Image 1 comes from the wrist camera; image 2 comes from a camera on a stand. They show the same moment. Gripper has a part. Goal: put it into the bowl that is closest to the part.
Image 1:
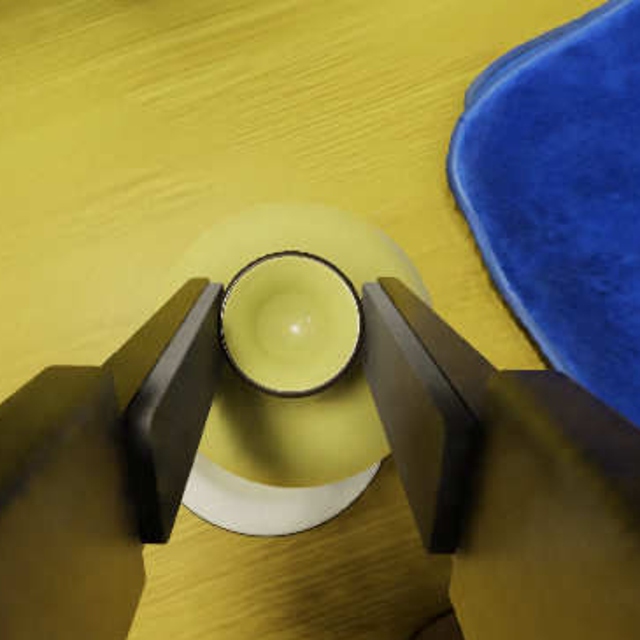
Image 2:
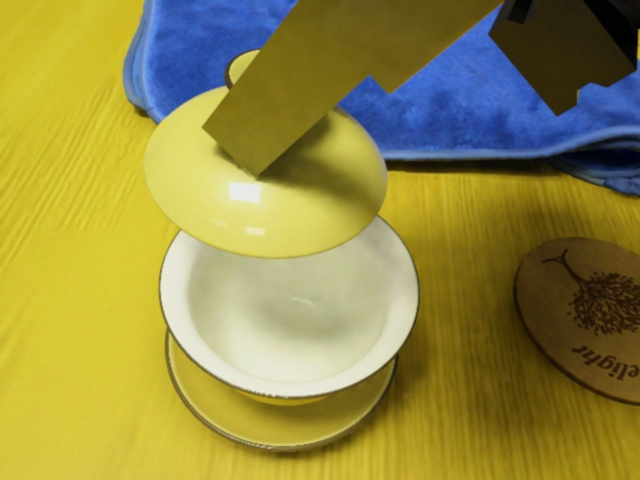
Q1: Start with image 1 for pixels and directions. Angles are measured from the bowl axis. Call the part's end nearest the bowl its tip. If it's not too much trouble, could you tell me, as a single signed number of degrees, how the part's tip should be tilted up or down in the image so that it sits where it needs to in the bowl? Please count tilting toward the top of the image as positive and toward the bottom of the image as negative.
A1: -3°

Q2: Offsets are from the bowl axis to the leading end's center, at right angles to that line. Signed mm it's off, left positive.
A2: -10.2 mm

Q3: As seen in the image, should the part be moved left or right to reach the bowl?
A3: Left

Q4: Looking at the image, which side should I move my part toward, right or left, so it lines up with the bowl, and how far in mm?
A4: Left, 10.2 mm

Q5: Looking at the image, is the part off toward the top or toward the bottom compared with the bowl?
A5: It's off toward the top of the image.

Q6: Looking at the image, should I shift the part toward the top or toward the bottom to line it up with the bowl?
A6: Shift it toward the bottom of the image.
